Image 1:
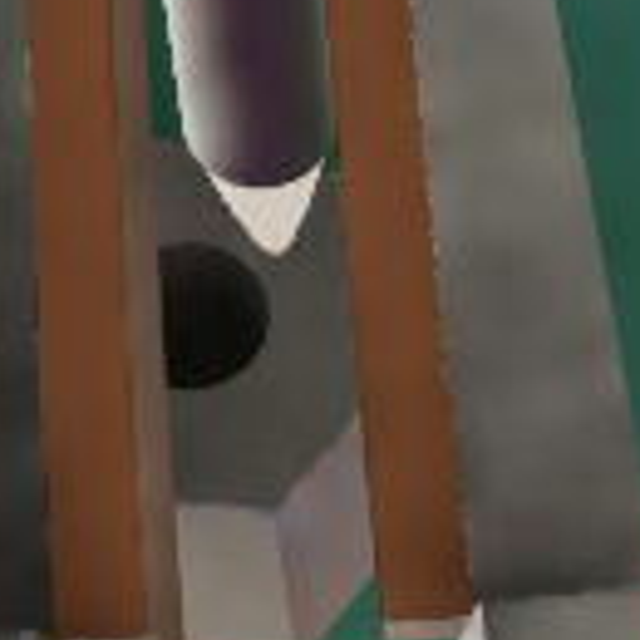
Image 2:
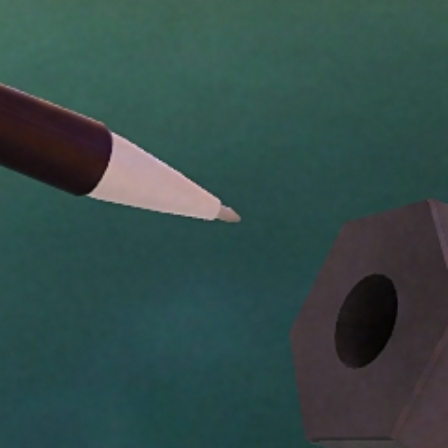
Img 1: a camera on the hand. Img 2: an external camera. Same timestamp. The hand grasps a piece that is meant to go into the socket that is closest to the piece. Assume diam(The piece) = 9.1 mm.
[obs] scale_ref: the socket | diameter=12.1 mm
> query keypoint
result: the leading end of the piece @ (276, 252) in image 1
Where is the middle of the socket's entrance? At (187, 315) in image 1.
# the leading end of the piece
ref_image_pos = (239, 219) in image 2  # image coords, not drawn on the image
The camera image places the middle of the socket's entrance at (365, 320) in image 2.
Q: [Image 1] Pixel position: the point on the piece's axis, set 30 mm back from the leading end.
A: (252, 51)
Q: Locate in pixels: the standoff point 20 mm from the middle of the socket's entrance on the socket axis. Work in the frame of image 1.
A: (167, 209)
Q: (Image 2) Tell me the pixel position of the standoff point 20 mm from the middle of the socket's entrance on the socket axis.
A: (226, 268)
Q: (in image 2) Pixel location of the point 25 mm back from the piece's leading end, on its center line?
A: (58, 147)
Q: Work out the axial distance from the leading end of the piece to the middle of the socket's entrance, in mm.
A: 18.3 mm
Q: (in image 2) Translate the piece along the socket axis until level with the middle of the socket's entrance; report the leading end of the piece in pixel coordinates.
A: (362, 267)
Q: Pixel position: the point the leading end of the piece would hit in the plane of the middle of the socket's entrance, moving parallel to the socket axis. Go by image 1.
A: (286, 346)
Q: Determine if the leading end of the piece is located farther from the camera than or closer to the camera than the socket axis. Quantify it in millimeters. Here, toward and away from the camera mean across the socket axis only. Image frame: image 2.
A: Farther, 4.8 mm
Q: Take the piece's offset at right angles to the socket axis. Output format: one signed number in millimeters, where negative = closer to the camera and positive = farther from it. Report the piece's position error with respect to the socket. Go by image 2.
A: 4.8
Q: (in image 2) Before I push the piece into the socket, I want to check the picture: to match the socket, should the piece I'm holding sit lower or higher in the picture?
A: lower
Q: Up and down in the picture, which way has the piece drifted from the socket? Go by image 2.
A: Up
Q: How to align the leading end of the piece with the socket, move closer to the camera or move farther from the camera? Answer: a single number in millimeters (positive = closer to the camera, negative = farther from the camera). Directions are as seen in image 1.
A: -3.5
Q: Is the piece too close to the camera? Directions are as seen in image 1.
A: Yes.
